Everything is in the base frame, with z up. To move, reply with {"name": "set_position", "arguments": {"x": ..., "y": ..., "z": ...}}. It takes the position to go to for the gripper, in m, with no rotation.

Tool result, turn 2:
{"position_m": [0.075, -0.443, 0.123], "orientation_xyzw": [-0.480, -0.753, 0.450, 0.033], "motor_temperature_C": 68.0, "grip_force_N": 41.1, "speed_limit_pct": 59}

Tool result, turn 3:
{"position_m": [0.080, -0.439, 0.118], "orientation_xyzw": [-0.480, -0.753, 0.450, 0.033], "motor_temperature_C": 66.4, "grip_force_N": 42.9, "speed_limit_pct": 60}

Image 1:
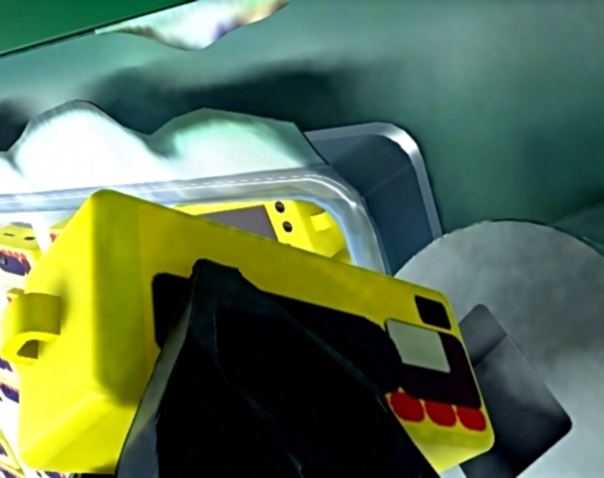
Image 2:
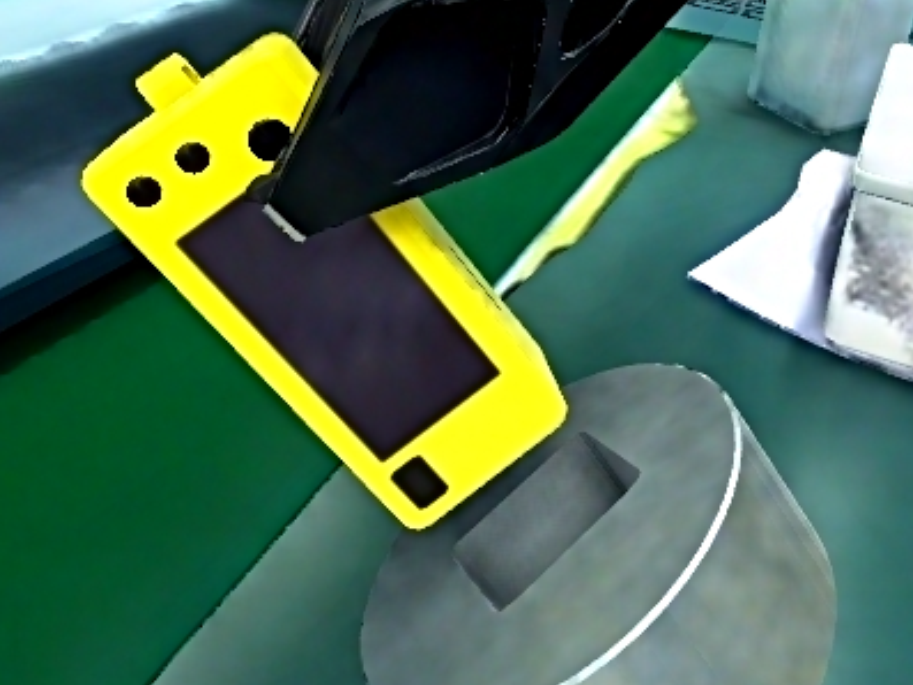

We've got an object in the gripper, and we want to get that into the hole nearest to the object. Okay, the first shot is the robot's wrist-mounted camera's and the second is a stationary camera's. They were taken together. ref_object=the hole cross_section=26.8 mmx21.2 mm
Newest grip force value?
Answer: 42.9 N
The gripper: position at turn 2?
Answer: [0.075, -0.443, 0.123]
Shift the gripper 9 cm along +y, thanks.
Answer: {"name": "set_position", "arguments": {"x": 0.080, "y": -0.349, "z": 0.118}}
